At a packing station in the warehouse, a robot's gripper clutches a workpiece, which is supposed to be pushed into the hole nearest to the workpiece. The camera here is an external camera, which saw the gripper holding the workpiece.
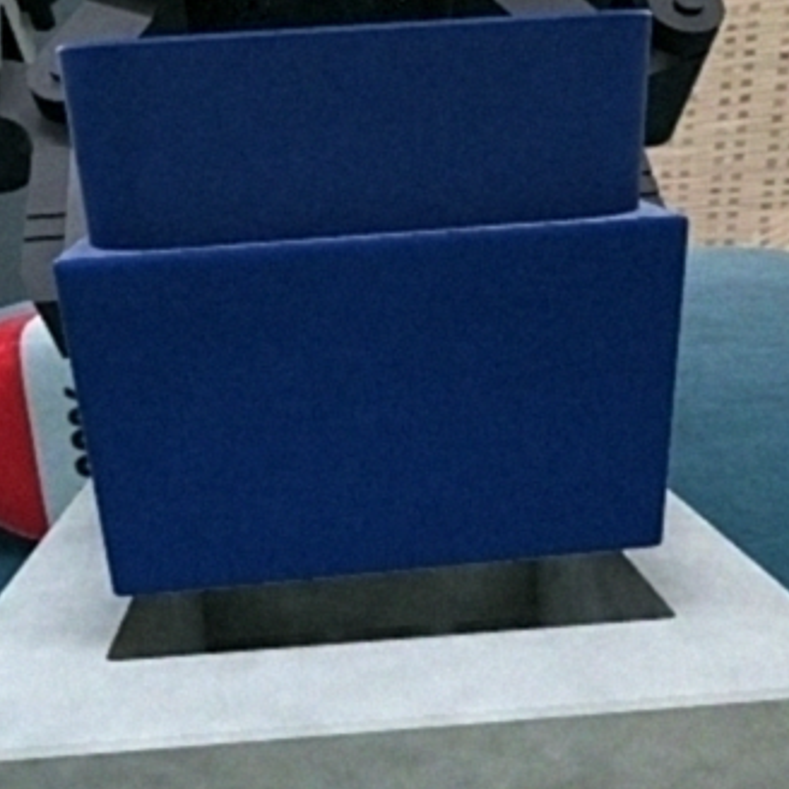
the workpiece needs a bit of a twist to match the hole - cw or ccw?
cw
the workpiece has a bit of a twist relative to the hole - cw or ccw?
ccw
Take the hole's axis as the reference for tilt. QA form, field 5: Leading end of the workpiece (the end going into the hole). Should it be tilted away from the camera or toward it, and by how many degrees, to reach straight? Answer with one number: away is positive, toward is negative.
-7°
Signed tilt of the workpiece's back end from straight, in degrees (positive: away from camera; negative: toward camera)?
-7°
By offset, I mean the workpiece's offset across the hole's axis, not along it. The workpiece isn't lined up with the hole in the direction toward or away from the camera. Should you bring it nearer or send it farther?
Nearer
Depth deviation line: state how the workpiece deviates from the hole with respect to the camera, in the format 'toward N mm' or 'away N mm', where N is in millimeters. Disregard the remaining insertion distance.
away 3 mm
